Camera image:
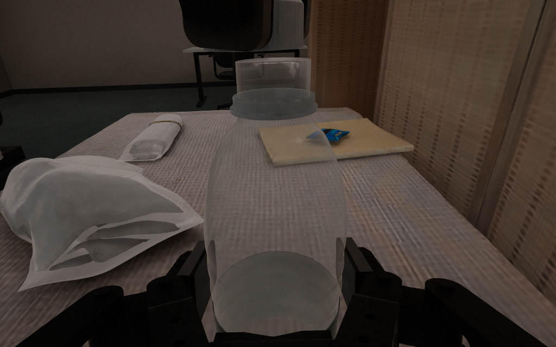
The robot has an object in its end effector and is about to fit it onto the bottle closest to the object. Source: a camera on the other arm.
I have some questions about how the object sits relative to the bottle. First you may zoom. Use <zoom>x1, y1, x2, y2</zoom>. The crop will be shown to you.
<zoom>160, 0, 360, 200</zoom>
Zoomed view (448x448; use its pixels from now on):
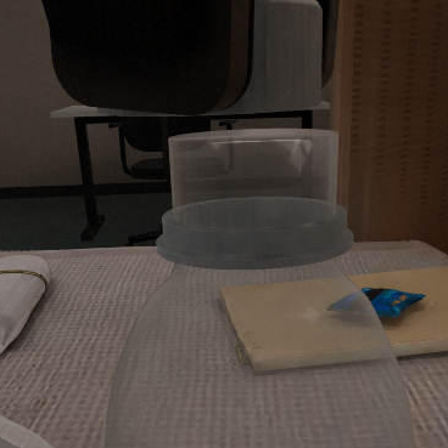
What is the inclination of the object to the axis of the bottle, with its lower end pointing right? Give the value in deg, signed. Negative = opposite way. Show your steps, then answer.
Lower end at [210, 109]
10 mm back along its center line: [205, 29]
If it were straight, that would be at [206, 29]
The difference has a component of 0.3 px left
At about 7.48 px/mm, that's 0.3 / 7.48 = 0.0 mm
Its top leans asin(0.0 / 10) = 0° that way
=> 0
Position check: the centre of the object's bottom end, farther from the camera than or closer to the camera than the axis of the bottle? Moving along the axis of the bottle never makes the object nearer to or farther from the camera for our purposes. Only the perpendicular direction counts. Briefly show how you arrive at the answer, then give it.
Lower end at [210, 109], bottle at [253, 134]
Gap along the axis ≈ 4.2 mm
Pushed straight on, it lands at [212, 140]
Its miss has a component of 5.0 px closer to the camera
Scale that way ≈ 0.63 px/mm
Offset = 5.0 / 0.63 = 7.9 mm
=> Closer
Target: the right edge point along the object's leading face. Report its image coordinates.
[320, 105]
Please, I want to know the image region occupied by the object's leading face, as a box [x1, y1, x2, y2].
[98, 103, 320, 116]
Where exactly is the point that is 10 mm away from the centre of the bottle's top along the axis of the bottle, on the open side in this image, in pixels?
[251, 62]
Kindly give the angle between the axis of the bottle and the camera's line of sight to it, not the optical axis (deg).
85
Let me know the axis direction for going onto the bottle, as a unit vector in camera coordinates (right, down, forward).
[0.02, 0.91, 0.42]
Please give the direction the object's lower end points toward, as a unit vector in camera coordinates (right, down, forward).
[0.03, 0.91, 0.42]
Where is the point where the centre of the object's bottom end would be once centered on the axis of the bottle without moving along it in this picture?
[252, 105]
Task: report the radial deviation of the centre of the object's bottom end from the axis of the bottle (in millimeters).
10.1
